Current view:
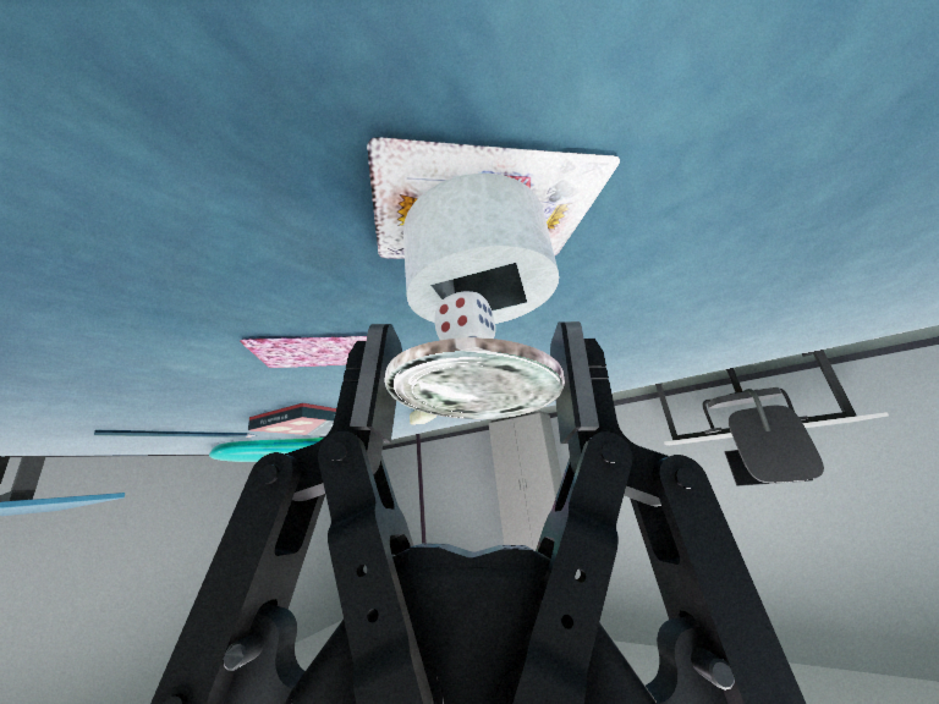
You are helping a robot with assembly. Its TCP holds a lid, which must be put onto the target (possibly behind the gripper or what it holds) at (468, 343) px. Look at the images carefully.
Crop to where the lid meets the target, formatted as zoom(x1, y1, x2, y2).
zoom(350, 210, 640, 500)
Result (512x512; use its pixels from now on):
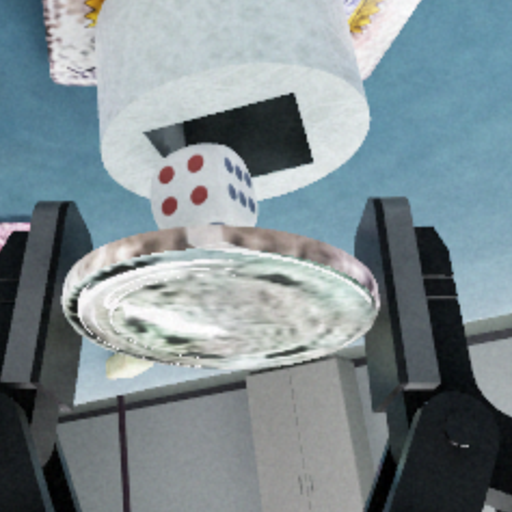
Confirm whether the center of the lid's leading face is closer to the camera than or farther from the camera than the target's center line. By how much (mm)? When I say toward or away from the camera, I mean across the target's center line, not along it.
closer, 2.6 mm
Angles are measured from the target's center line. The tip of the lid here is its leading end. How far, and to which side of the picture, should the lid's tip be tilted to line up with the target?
7° to the left
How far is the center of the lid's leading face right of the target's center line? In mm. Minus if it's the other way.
0.5
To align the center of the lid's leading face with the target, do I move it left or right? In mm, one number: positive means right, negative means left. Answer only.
-0.5
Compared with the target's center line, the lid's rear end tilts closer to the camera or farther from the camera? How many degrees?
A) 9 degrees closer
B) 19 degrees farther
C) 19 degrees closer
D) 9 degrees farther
A
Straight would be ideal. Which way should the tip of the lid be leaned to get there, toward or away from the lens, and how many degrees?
Toward the lens, 9°
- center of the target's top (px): (209, 236)
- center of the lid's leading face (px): (220, 304)
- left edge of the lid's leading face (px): (69, 305)
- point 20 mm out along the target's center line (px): (220, 329)
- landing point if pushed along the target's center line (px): (211, 231)
